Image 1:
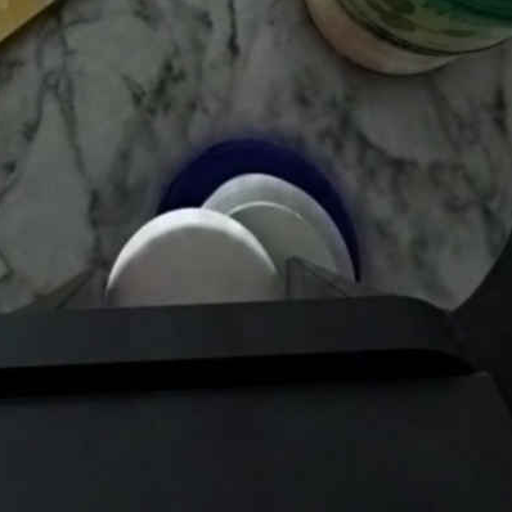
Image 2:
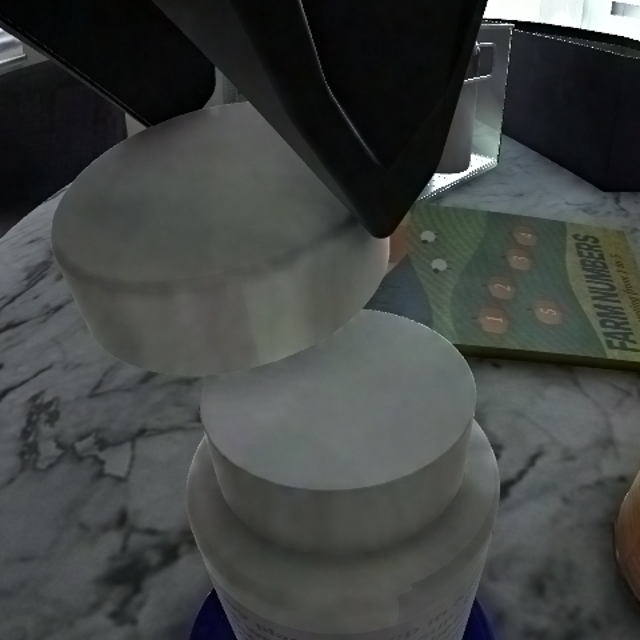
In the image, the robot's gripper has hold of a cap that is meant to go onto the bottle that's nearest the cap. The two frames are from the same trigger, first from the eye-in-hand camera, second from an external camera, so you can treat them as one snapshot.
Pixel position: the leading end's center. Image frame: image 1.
(194, 314)

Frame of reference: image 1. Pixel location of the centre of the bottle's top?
(268, 291)

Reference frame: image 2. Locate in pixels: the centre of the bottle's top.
(337, 382)

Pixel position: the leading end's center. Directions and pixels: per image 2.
(232, 256)

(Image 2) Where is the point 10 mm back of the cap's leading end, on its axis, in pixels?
(219, 201)

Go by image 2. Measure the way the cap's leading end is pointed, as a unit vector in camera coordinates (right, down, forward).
[-0.01, 0.57, 0.82]

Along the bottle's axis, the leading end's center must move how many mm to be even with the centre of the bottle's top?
14.6 mm

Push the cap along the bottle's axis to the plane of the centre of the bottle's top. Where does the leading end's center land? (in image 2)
(243, 337)

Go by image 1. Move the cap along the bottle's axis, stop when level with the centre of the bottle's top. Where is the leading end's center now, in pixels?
(198, 301)

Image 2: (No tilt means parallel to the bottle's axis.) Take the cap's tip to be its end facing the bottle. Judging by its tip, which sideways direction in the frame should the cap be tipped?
Left

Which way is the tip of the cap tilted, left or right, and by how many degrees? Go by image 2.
Right, 3.4 degrees

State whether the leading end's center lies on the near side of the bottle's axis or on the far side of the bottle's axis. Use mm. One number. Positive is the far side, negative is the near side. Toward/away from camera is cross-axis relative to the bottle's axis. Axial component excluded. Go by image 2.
14.2

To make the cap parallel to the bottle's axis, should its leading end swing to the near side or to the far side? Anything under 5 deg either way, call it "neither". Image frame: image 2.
Near side
